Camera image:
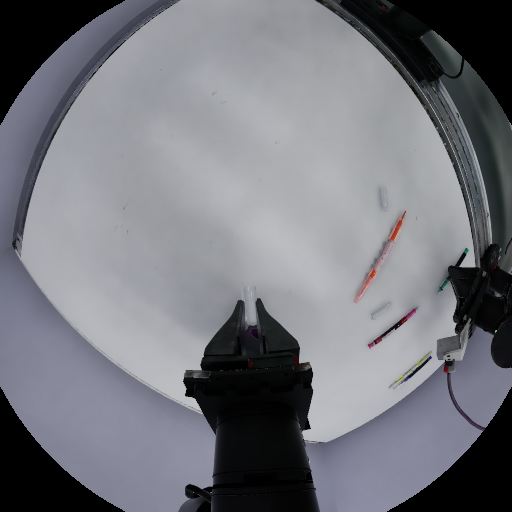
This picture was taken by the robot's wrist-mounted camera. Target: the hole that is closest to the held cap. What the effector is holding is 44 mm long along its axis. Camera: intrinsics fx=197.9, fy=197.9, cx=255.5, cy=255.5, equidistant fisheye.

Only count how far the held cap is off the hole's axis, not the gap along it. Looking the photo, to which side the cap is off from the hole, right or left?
Left
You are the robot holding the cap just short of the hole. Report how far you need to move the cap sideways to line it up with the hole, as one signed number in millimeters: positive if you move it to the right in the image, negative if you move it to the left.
+7.3 mm
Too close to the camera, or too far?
Too far.
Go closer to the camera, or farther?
Closer.
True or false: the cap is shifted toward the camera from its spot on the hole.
False
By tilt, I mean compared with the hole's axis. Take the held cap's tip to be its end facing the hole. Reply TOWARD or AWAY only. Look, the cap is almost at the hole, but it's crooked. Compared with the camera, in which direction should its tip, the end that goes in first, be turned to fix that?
AWAY
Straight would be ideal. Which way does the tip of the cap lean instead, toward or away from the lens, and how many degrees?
Toward the lens, 15°
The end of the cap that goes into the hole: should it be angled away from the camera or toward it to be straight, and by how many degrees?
Away from the camera, 15°
